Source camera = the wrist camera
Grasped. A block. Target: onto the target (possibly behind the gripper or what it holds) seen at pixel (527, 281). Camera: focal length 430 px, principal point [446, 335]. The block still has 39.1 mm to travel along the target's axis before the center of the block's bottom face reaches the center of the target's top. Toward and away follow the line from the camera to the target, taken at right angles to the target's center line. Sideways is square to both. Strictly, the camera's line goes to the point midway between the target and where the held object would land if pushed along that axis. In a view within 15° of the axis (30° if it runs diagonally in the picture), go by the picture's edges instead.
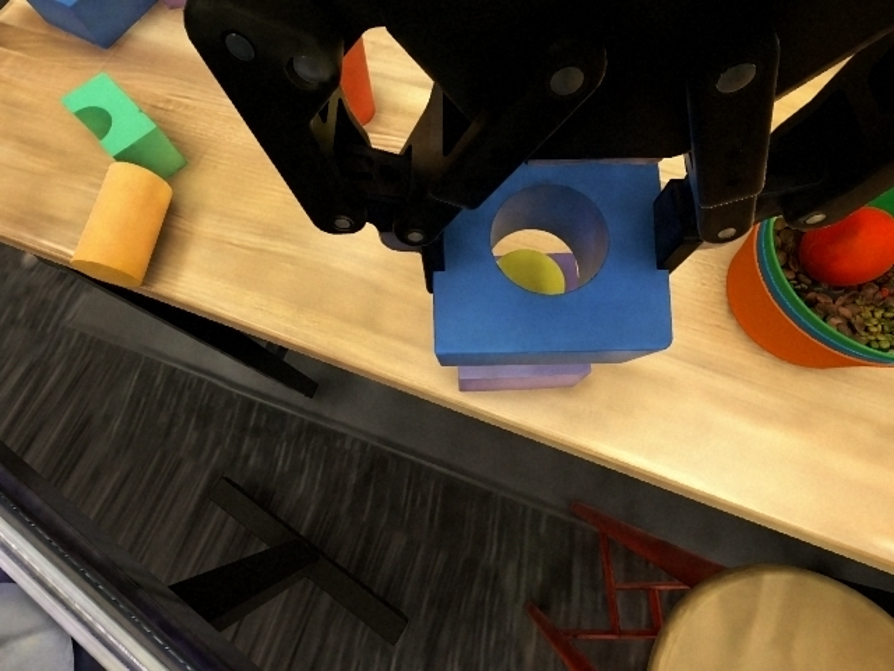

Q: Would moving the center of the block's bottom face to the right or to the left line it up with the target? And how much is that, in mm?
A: right, 0.2 mm
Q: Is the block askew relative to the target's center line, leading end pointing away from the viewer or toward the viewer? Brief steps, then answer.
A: Leading end at [530, 273]
30 mm back along its center line: [544, 246]
If it were straight, that would be at [543, 233]
The difference has a component of 11.3 px toward the viewer
At about 2.55 px/mm, that's 11.3 / 2.55 = 4.4 mm
Its tail end leans asin(4.4 / 30) = 8° that way, so its leading end points away from the viewer
Final answer: away
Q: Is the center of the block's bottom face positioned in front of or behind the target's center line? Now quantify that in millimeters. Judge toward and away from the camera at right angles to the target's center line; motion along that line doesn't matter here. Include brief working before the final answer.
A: Leading end at [530, 273], target at [527, 281]
Gap along the axis ≈ 39.1 mm
Pushed straight on, it lands at [518, 308]
Its miss has a component of 28.2 px toward the viewer
Scale that way ≈ 1.82 px/mm
Offset = 28.2 / 1.82 = 15.5 mm
Final answer: in front, 15.5 mm
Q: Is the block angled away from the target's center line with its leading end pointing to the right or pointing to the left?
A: left
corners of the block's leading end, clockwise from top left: [437, 189], [616, 184], [631, 363], [439, 366]
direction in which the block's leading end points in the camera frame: [0.03, 0.16, 0.99]
